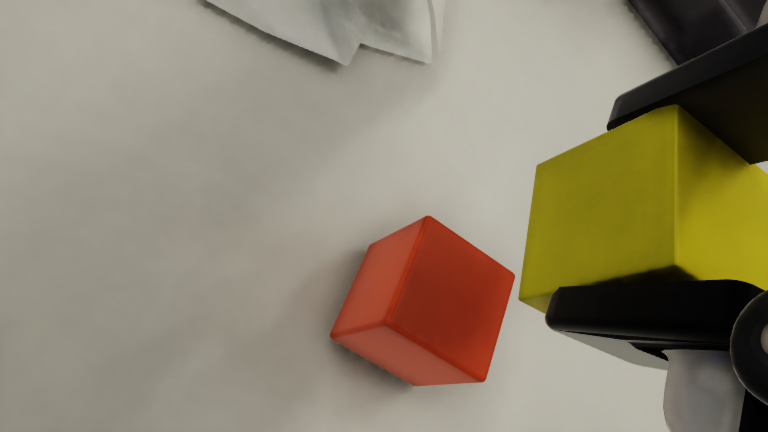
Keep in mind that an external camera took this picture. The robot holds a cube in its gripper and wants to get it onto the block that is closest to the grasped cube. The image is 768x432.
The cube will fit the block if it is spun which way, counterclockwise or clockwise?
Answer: clockwise

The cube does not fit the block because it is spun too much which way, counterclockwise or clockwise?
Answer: counterclockwise

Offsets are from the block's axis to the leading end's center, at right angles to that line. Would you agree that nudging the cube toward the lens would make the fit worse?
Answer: No

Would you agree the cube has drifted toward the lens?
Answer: No

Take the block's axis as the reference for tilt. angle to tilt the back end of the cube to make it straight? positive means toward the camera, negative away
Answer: +2°
